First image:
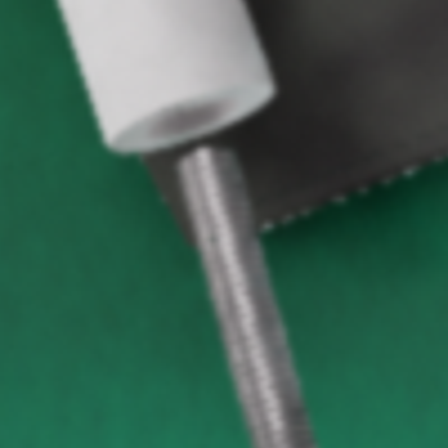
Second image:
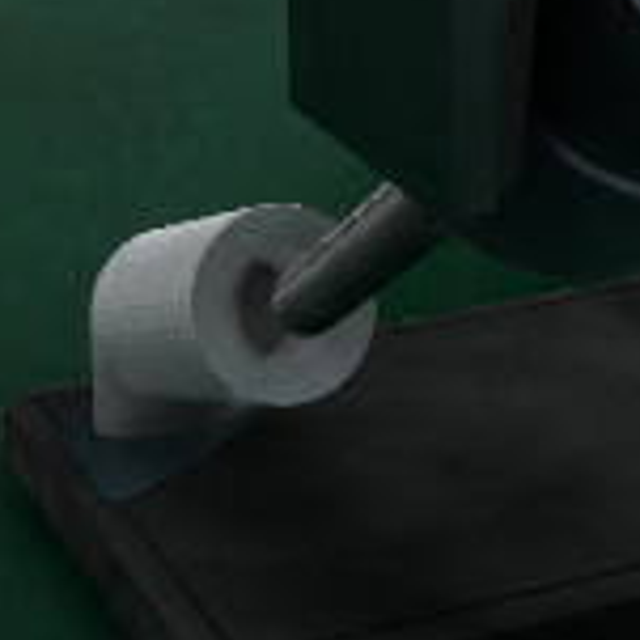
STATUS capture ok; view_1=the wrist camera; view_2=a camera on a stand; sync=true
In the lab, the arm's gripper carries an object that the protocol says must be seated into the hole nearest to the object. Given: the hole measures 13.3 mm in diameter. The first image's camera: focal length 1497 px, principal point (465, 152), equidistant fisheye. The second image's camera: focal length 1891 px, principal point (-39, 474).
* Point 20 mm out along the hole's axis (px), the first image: (242, 259)
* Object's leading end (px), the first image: (207, 161)
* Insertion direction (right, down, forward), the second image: [-0.24, -0.05, 0.97]
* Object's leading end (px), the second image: (305, 303)

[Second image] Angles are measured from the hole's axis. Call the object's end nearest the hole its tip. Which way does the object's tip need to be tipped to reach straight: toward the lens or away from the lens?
Toward the lens, by 2°.

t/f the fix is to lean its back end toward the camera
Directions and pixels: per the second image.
false

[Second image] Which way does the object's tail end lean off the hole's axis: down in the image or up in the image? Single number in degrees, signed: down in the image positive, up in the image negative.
-15

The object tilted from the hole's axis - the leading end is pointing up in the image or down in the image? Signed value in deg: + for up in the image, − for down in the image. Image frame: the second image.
-15
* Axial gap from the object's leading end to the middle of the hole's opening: 6.1 mm
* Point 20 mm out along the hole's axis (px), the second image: (360, 297)
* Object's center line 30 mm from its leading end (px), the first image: (263, 372)
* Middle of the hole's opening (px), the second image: (284, 305)
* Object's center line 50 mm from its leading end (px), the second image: (506, 135)
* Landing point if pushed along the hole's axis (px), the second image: (284, 305)
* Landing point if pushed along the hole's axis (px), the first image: (191, 119)
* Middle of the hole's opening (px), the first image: (192, 119)
